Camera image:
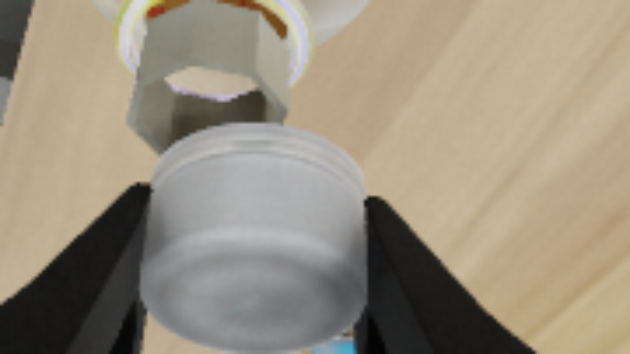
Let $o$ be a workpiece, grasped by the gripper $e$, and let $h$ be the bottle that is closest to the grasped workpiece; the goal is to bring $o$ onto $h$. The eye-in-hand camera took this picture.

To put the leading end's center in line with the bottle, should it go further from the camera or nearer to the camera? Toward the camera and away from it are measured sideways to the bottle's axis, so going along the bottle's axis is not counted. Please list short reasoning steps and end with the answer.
Leading end at (257, 192), bottle at (206, 117)
Gap along the axis ≈ 9.2 mm
Pushed straight on, it lands at (260, 139)
Its miss has a component of 18.7 px further from the camera
Scale that way ≈ 4.49 px/mm
Offset = 18.7 / 4.49 = 4.2 mm
Final answer: Nearer
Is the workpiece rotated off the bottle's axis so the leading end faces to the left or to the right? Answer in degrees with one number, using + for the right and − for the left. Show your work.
Leading end at (257, 192)
10 mm back along its center line: (254, 259)
If it were straight, that would be at (255, 258)
The difference has a component of 0.4 px to the left
At about 7.75 px/mm, that's 0.4 / 7.75 = 0.1 mm
Its rear end leans asin(0.1 / 10) = 1° that way, so its leading end points to the right
Final answer: 1
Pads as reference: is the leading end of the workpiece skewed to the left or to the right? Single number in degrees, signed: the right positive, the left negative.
0
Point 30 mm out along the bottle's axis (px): (183, 321)
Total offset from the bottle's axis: 9.1 mm
